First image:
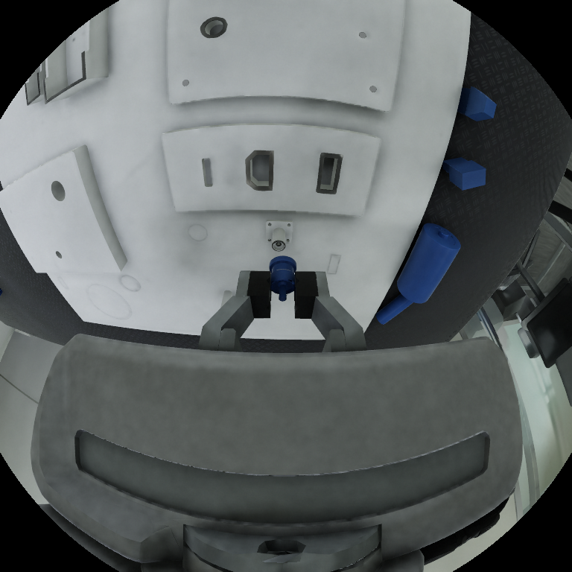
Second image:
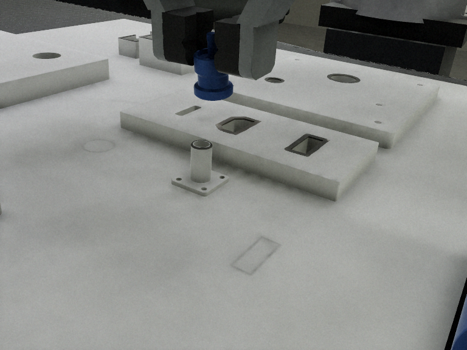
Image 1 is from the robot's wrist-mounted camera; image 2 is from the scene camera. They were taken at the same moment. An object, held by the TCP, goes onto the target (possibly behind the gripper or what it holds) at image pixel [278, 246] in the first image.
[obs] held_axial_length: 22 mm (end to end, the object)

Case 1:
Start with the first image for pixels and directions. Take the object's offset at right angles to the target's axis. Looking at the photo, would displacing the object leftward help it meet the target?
Yes
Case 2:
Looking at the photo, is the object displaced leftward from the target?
No
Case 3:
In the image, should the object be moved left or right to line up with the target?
Left
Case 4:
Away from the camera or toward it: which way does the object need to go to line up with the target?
away
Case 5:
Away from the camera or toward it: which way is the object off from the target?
toward
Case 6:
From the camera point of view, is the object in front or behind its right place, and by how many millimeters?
In front, 3.1 mm
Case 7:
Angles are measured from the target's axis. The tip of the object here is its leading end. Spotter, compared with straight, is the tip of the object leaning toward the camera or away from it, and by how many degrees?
Toward the camera, 7°
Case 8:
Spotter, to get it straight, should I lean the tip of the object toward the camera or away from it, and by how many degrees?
Away from the camera, 7°
